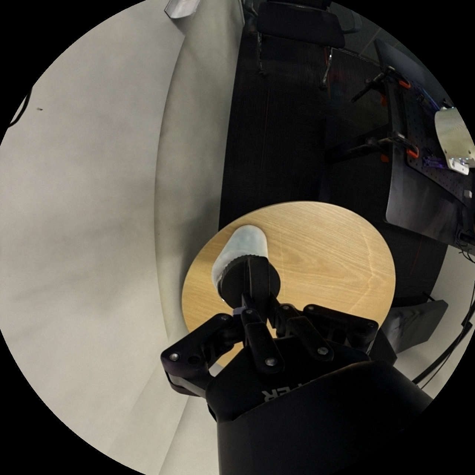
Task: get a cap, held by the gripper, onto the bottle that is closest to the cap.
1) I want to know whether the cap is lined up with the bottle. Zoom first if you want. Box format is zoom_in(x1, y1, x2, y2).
zoom_in(170, 190, 320, 340)
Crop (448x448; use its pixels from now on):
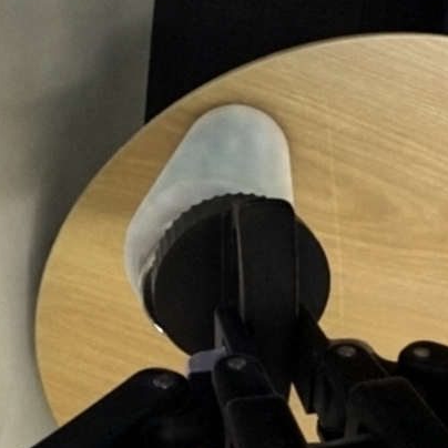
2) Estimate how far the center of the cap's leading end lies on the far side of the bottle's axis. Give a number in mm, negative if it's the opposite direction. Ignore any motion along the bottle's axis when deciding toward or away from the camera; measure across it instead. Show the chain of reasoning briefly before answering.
Leading end at (235, 272), bottle at (200, 299)
Gap along the axis ≈ 11.3 mm
Pushed straight on, it lands at (237, 259)
Its miss has a component of 47.0 px closer to the camera
Scale that way ≈ 1.94 px/mm
Offset = 47.0 / 1.94 = 24.2 mm
Answer: -24.2
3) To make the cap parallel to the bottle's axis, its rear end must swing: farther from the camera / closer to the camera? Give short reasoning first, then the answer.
Leading end at (235, 272)
50 mm back along its center line: (260, 333)
If it were straight, that would be at (224, 344)
The difference has a component of 15.0 px closer to the camera
At about 2.43 px/mm, that's 15.0 / 2.43 = 6.2 mm
Its rear end leans asin(6.2 / 50) = 7° that way, so its leading end points farther from the camera
Answer: Farther
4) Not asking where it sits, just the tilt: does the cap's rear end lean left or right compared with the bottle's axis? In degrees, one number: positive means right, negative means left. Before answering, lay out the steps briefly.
Leading end at (235, 272)
50 mm back along its center line: (260, 333)
If it were straight, that would be at (224, 344)
The difference has a component of 32.3 px right
At about 3.06 px/mm, that's 32.3 / 3.06 = 10.6 mm
Its rear end leans asin(10.6 / 50) = 12° that way, so its leading end points left
Answer: 12
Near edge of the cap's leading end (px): (250, 191)
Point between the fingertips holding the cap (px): (259, 329)
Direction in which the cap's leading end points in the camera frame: [-0.10, -0.17, 0.98]
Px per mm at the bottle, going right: 2.2
